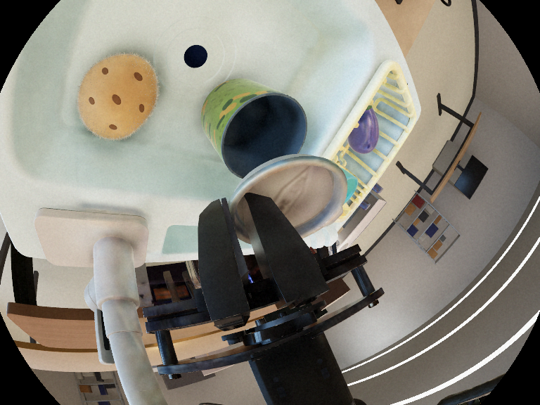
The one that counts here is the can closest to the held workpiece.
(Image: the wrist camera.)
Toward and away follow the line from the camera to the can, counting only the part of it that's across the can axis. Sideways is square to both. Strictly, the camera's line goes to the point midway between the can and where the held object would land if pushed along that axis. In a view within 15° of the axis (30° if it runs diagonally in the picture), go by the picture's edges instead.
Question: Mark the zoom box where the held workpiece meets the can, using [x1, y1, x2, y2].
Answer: [160, 40, 400, 280]
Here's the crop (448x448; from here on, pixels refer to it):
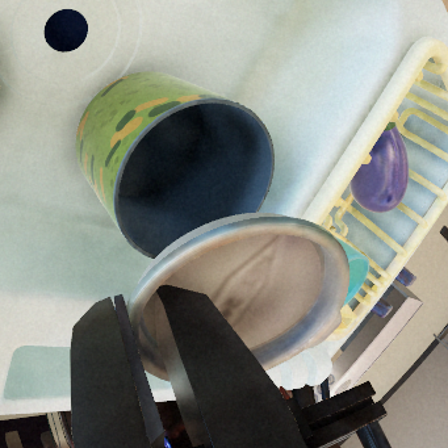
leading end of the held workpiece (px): (235, 297)
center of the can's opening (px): (202, 187)
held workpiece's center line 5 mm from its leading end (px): (241, 310)
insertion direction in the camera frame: [-0.49, -0.64, 0.60]
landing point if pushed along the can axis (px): (175, 227)
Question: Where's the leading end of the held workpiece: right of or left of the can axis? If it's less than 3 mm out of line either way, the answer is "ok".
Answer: left
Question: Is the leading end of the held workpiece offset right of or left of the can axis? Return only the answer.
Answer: left
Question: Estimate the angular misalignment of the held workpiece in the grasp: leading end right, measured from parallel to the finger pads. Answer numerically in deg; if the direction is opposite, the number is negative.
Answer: 5
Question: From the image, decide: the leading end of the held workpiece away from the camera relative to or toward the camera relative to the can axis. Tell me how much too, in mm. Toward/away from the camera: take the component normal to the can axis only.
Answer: away, 4.4 mm
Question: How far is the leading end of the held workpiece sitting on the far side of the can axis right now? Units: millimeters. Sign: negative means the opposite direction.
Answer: 4.4
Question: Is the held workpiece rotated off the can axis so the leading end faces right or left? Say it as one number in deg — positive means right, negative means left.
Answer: 12
